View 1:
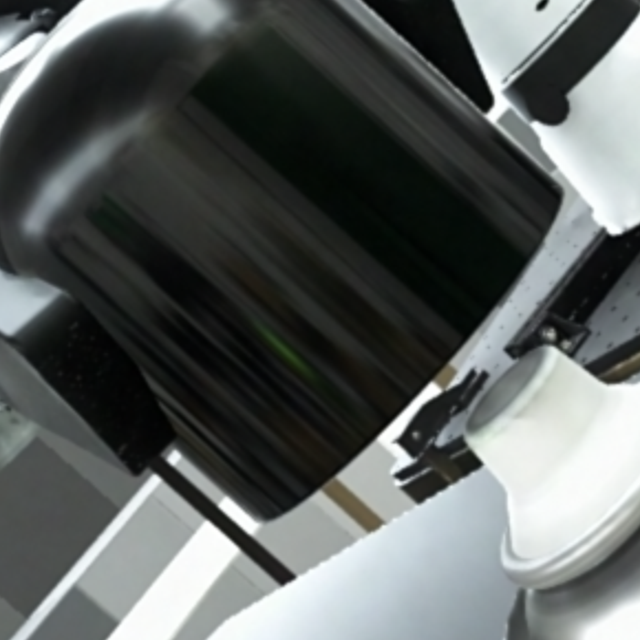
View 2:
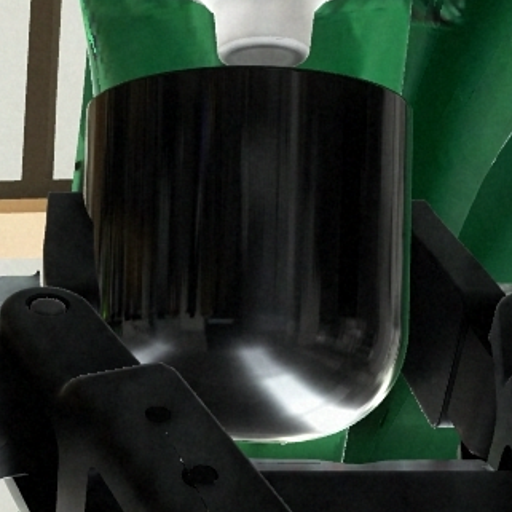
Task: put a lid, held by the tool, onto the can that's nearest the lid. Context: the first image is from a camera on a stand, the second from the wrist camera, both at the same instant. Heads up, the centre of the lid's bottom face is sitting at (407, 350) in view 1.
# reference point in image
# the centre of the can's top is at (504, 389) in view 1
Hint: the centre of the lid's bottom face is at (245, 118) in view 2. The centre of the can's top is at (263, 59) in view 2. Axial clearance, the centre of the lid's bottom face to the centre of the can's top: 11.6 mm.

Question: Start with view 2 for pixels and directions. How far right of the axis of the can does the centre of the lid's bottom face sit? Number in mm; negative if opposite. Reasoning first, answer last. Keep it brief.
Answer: Leading end at (245, 118), can at (263, 59)
Gap along the axis ≈ 11.6 mm
Pushed straight on, it lands at (246, 51)
Its miss has a component of 16.3 px left
Scale that way ≈ 5.93 px/mm
Offset = 16.3 / 5.93 = 2.7 mm
=> -2.7
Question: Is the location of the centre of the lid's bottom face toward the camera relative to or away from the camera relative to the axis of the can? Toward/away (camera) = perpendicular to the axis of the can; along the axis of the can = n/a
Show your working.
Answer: View 2: leading end at (245, 118), can at (263, 59)
View 1: leading end at (407, 350), can at (504, 389)
Let g be the gap along the axis, d the offset away from view 2's camera, and s the offset to the right in view 2
s ≈ -2.7 mm
In view 2 it looks 9.6 mm out along the axis: 0.94 g + 0.33 d = 9.6
In view 1 it looks 4.5 mm across the axis (down is positive): -0.58 d - 0.81 s = 4.5
Solving: g = 11.6 mm, d = -4.0 mm
=> Toward
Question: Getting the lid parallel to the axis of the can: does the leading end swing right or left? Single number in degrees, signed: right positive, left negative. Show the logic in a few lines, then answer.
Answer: Leading end at (245, 118)
50 mm back along its center line: (237, 421)
If it were straight, that would be at (240, 421)
The difference has a component of 2.6 px left
At about 6.32 px/mm, that's 2.6 / 6.32 = 0.4 mm
Its back end leans asin(0.4 / 50) = 0° that way
=> 0
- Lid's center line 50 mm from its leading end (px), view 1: (90, 59)
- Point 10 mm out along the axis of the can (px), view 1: (444, 333)
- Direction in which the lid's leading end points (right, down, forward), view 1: [0.73, 0.68, 0.11]
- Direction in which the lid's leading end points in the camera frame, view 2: [0.05, -0.99, 0.15]
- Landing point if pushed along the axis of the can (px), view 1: (477, 414)
